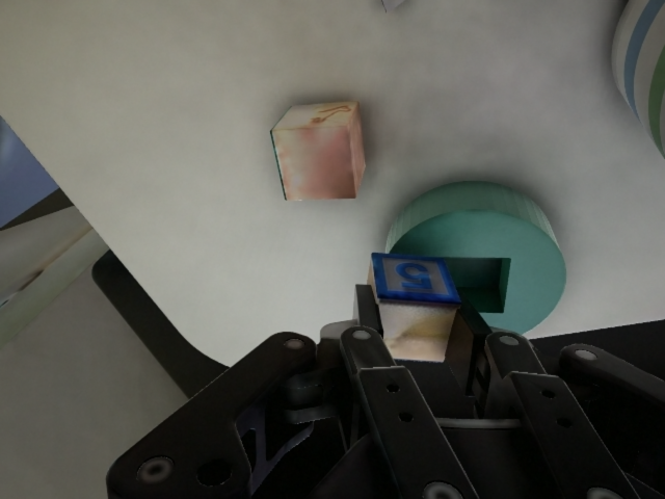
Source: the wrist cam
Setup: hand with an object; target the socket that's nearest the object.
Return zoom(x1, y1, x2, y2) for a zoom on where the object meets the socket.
zoom(220, 100, 530, 410)
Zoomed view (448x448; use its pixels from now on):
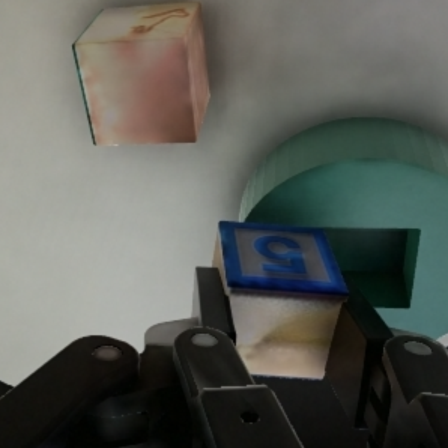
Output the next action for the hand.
Tilt the object's back end 11° left and 3° farther from the camera, pivoting on its leading end. Turn it 12° counterclockwise, as seen from its back end. Move the object 27.2 mm right and 9.4 mm farther from the camera. Then push it straight in.
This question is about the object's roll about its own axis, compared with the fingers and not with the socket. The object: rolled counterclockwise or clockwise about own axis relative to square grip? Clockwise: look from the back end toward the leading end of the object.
Clockwise
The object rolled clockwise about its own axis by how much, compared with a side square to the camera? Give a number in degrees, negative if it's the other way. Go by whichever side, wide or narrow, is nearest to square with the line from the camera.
20
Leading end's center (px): (262, 266)
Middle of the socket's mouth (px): (360, 269)
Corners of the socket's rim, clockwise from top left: (308, 227), (421, 228), (409, 308), (307, 305)
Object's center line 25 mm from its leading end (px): (275, 326)
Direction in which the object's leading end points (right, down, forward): [0.01, -0.52, 0.86]
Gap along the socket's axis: 10.3 mm
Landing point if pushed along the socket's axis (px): (264, 243)
